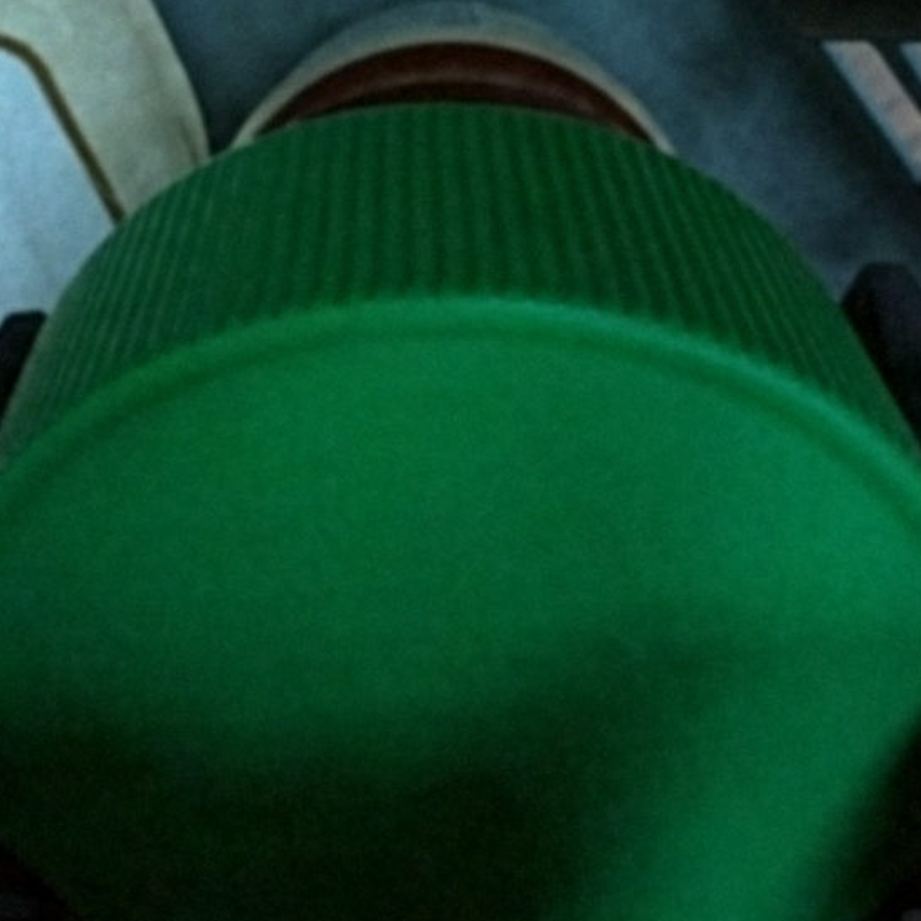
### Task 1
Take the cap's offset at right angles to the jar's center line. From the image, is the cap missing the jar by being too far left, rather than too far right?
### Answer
Yes

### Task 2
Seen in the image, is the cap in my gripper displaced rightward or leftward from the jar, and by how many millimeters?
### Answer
Leftward, 1.8 mm

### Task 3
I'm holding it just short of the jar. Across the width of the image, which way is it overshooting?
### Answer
To the left.

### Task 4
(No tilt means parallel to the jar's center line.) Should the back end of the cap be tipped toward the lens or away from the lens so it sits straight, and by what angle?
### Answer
Toward the lens, 14°

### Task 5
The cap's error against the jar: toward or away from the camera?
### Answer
Away

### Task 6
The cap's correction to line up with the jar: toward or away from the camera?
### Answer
Toward

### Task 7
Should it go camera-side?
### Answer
Yes.
